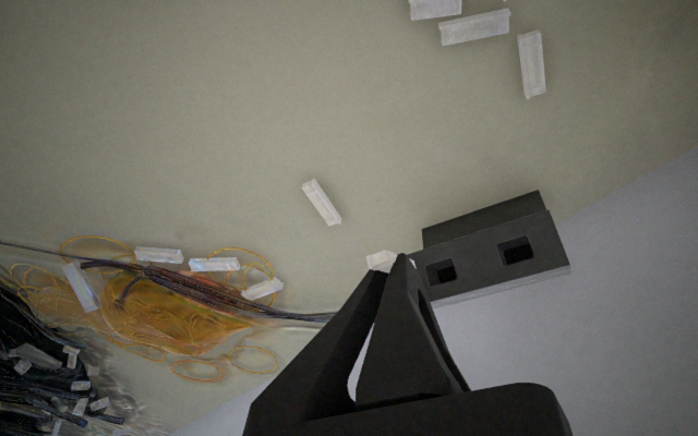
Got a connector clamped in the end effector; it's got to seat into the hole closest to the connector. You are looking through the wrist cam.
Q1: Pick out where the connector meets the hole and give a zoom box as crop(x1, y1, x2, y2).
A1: crop(360, 210, 490, 340)
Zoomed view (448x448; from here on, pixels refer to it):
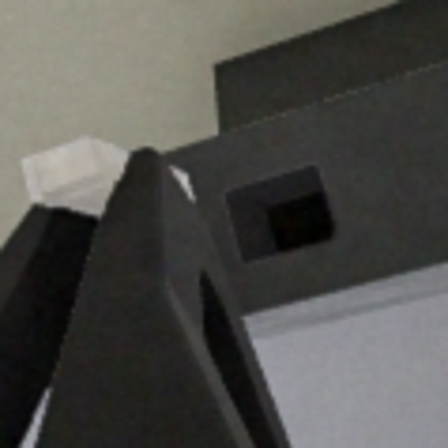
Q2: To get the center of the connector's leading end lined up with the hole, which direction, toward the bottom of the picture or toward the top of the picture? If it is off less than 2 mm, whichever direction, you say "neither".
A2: Up
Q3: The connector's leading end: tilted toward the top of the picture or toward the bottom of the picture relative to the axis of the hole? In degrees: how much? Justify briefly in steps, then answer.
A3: Leading end at [163, 201]
30 mm back along its center line: [63, 170]
If it were straight, that would be at [63, 167]
The difference has a component of 2.2 px toward the bottom of the picture
At about 9.85 px/mm, that's 2.2 / 9.85 = 0.2 mm
Its rear end leans asin(0.2 / 30) = 0° that way
=> 0°
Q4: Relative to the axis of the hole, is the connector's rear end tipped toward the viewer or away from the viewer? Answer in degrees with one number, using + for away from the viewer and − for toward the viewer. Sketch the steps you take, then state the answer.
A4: Leading end at [163, 201]
30 mm back along its center line: [63, 170]
If it were straight, that would be at [63, 167]
The difference has a component of 1.1 px toward the viewer
At about 8.96 px/mm, that's 1.1 / 8.96 = 0.1 mm
Its rear end leans asin(0.1 / 30) = 0° that way
=> 0
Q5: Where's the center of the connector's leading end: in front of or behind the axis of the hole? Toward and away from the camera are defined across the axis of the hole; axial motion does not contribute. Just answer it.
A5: Behind
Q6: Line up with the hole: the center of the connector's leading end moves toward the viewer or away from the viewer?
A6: Toward
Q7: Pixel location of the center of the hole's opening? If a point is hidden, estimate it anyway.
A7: [279, 214]
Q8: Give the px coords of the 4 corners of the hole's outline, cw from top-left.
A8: [223, 191], [316, 163], [338, 237], [242, 264]
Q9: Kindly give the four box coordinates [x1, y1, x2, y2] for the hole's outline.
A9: [223, 163, 338, 264]
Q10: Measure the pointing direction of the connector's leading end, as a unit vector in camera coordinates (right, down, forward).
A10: [0.46, 0.21, 0.87]
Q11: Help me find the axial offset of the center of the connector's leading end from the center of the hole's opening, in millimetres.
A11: 16.4
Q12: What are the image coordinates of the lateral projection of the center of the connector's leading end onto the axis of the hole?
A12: [240, 198]
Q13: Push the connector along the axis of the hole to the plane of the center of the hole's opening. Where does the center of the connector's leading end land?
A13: [207, 216]
